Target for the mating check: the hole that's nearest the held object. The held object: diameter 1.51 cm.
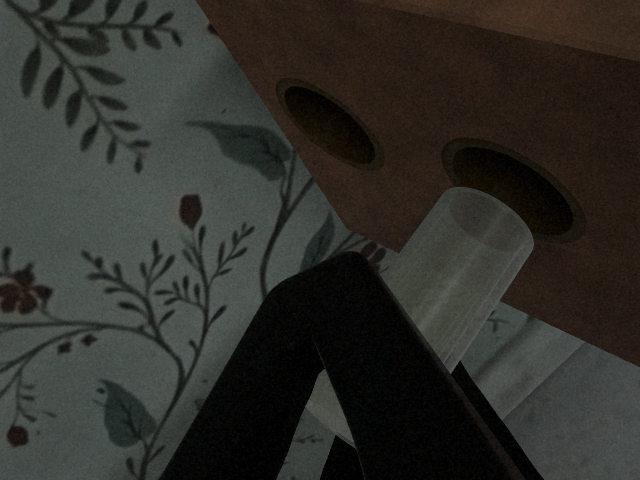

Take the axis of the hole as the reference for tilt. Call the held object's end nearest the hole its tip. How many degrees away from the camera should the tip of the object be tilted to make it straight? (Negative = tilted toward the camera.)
-6.0°
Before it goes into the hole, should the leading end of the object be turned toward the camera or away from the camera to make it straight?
toward
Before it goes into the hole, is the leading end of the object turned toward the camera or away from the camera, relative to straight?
away
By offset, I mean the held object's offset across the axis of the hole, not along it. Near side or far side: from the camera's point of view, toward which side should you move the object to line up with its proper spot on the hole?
Near side
